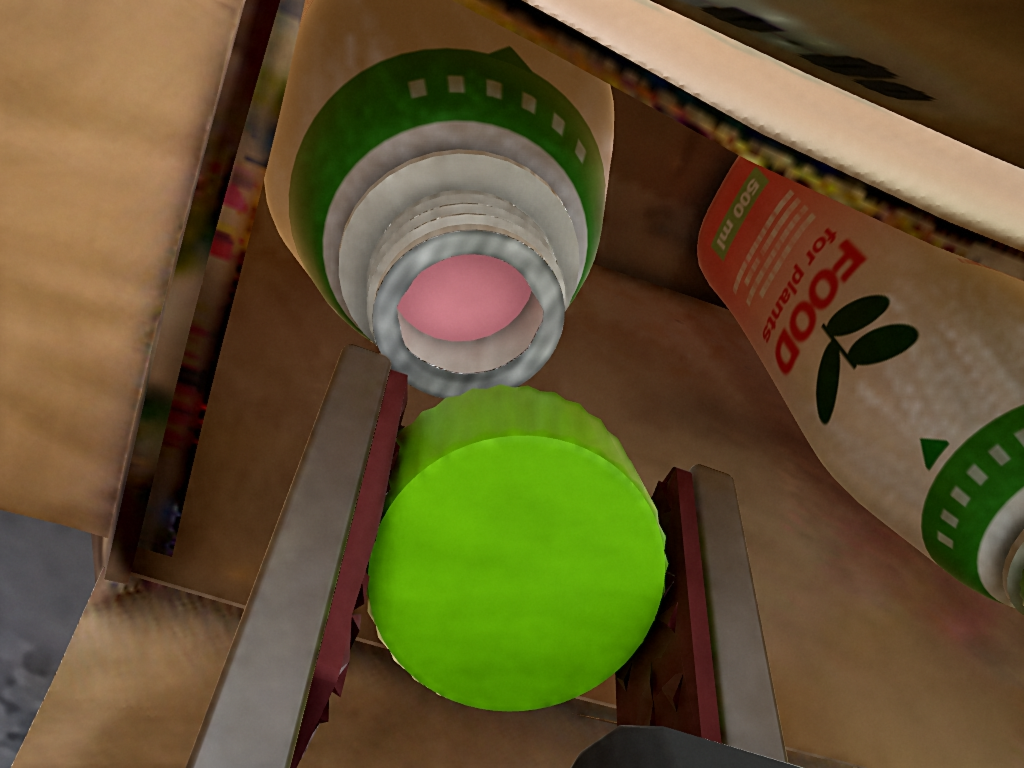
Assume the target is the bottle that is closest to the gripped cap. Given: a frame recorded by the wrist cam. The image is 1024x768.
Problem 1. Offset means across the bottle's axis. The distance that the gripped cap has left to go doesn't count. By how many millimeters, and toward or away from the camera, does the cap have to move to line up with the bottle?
11.1 mm toward the camera.

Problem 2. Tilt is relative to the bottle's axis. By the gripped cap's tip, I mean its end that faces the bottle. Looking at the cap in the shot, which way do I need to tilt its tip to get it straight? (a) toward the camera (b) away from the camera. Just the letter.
a
